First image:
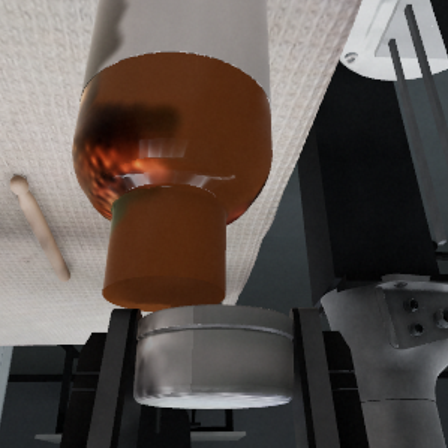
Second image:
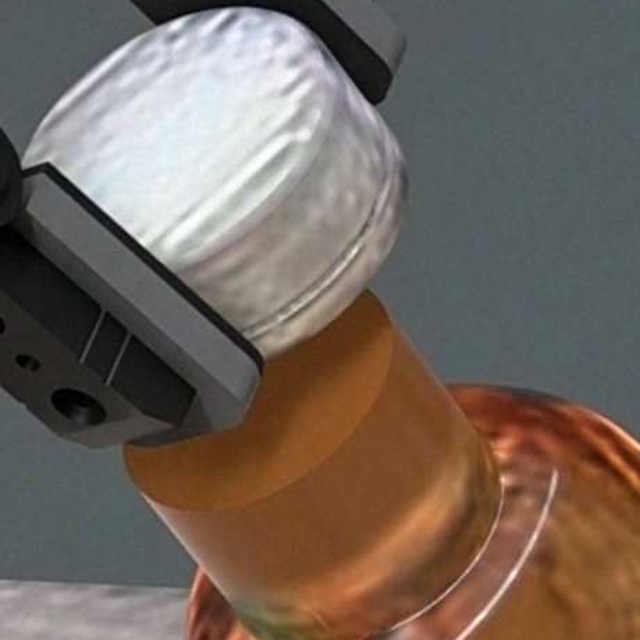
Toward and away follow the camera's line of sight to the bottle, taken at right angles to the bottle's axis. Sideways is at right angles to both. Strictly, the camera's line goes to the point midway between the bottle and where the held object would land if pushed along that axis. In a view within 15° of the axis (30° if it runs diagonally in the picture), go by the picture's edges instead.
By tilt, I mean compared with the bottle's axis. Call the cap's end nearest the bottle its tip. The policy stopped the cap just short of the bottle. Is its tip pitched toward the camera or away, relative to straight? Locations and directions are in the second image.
Its tip is pitched away from the camera.
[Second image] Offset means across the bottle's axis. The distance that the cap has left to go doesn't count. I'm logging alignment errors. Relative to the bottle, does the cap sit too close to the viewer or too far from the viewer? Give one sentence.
It sits too far from the viewer.
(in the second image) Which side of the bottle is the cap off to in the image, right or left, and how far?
Right, 8.7 mm
